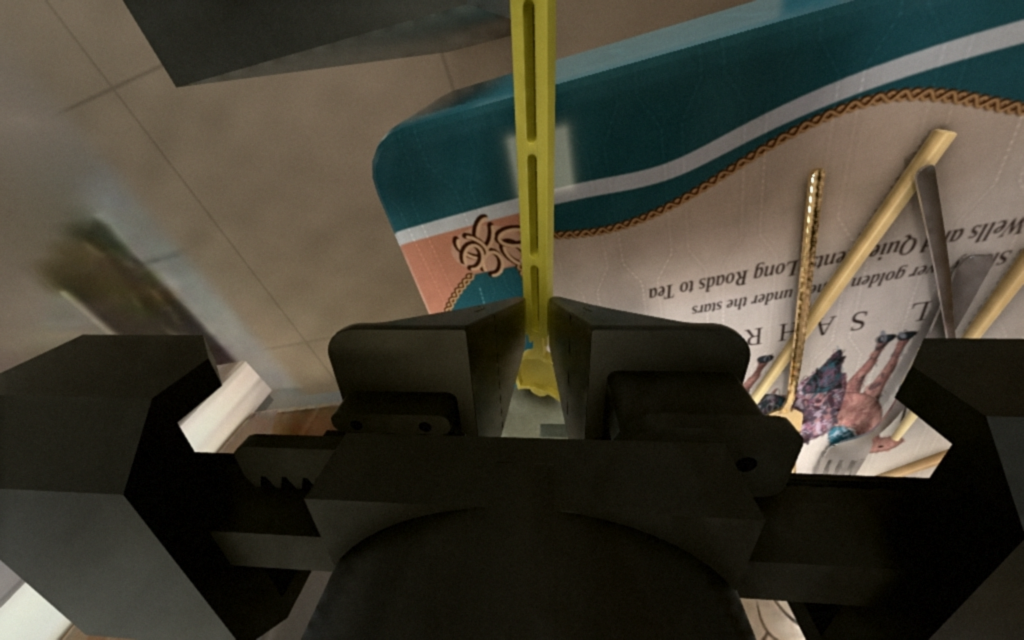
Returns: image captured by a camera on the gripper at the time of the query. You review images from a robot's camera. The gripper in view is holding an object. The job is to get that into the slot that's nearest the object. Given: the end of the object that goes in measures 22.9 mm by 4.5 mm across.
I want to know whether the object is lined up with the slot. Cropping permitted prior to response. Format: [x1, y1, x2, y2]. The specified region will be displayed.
[370, 240, 620, 490]
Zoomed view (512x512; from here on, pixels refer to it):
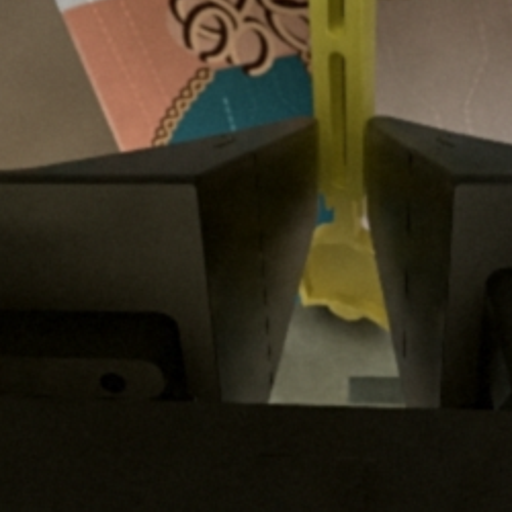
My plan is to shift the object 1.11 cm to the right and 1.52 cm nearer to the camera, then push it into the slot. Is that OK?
Not yet. Swing the object's tail end 4° to the left, pivoting on its leading end. Twist it 18° anticlockwise, as seen from its tail end. Then make that move, and slide it straight in.
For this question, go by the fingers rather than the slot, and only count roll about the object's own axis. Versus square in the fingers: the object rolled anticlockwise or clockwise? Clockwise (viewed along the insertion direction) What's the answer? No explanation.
clockwise
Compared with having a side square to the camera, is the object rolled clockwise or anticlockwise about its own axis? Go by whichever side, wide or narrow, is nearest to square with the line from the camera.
clockwise
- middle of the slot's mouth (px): x=409, y=390
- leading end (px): x=349, y=312
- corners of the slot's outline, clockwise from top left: x=348, y=376, x=470, y=377, x=473, y=405, x=346, y=403
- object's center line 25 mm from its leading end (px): x=347, y=226
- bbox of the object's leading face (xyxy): [301, 292, 397, 333]
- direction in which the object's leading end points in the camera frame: [0.06, 0.80, 0.60]
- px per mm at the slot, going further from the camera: 4.0
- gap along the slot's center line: 0.83 cm
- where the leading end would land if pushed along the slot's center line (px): x=352, y=337
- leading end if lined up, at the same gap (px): x=407, y=364
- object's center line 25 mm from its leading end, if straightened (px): x=338, y=225
